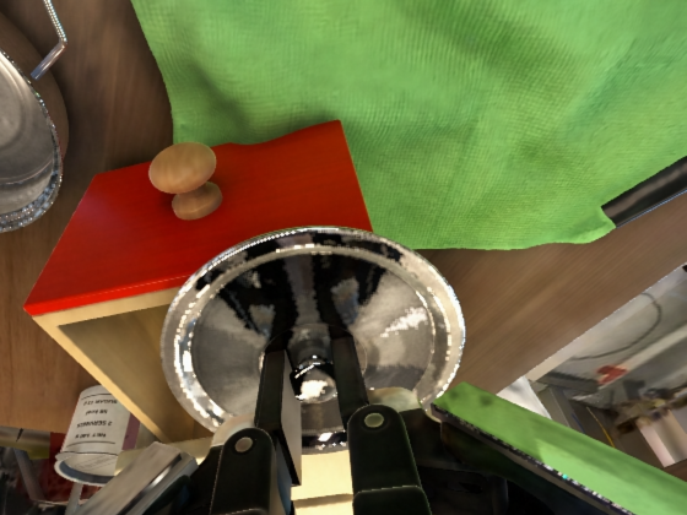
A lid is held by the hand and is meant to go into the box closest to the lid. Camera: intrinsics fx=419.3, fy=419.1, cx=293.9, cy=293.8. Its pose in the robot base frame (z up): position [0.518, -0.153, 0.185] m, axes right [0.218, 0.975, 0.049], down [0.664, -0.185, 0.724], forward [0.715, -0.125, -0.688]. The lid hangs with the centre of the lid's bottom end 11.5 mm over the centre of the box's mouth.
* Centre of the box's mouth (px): [252, 387]
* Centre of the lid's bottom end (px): [312, 357]
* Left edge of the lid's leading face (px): [184, 361]
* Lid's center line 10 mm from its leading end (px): [315, 379]
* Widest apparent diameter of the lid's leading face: 257 px
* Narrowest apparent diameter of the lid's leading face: 190 px
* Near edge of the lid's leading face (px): [316, 244]
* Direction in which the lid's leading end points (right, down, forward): [-0.04, -0.57, 0.82]
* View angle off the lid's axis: 44°
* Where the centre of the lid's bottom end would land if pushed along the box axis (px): [310, 330]

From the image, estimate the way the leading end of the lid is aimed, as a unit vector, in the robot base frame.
[0.20, -0.04, -0.98]

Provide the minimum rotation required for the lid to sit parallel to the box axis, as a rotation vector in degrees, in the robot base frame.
[2, 12, 0]

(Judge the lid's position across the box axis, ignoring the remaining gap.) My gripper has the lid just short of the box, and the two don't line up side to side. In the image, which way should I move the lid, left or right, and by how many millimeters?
Left, 22.7 mm

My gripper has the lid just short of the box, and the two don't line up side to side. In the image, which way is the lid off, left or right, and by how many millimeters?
Right, 22.7 mm

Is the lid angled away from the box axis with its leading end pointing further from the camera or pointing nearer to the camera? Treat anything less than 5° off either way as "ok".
Further

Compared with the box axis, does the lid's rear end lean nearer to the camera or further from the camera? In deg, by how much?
Nearer, 12°

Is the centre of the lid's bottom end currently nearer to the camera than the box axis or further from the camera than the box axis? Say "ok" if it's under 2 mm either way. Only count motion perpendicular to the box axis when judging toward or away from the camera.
Nearer

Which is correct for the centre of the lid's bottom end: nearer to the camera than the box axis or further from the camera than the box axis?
Nearer

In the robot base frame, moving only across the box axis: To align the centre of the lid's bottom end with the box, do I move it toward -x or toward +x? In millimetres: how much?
+x, 30.2 mm

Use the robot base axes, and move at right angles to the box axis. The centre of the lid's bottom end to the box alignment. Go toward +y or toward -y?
-y
